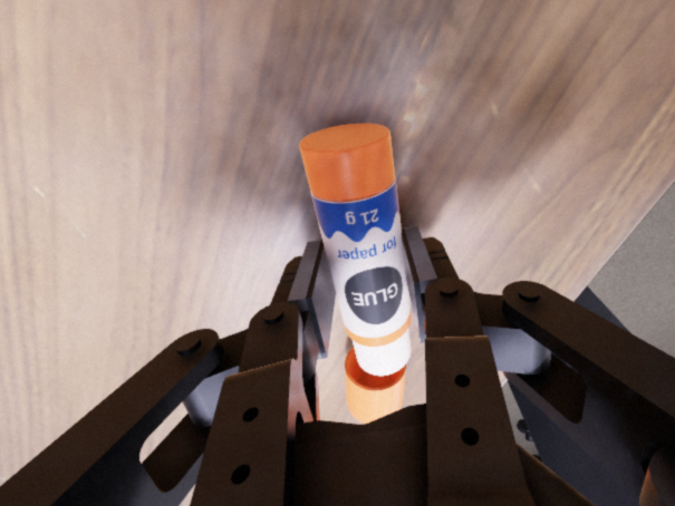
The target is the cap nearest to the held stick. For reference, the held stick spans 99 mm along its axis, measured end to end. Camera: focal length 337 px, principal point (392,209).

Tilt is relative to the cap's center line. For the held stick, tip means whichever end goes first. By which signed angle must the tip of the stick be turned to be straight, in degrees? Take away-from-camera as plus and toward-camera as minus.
-3°

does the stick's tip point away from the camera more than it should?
yes

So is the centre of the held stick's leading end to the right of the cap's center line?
Yes

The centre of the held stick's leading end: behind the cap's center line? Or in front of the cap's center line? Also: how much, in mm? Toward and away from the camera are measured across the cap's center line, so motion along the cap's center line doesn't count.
Behind, 0.8 mm

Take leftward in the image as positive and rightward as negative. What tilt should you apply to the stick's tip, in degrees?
8°

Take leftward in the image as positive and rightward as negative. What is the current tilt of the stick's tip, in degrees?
-8°
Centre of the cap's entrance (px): (375,362)
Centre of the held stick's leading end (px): (383,350)
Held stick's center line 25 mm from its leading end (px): (376,310)
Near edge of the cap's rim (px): (374,388)
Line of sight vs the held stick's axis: 39 deg
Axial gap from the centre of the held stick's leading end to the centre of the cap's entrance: 6.6 mm
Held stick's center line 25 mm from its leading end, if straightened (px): (385,308)
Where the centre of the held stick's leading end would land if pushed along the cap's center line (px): (383,361)
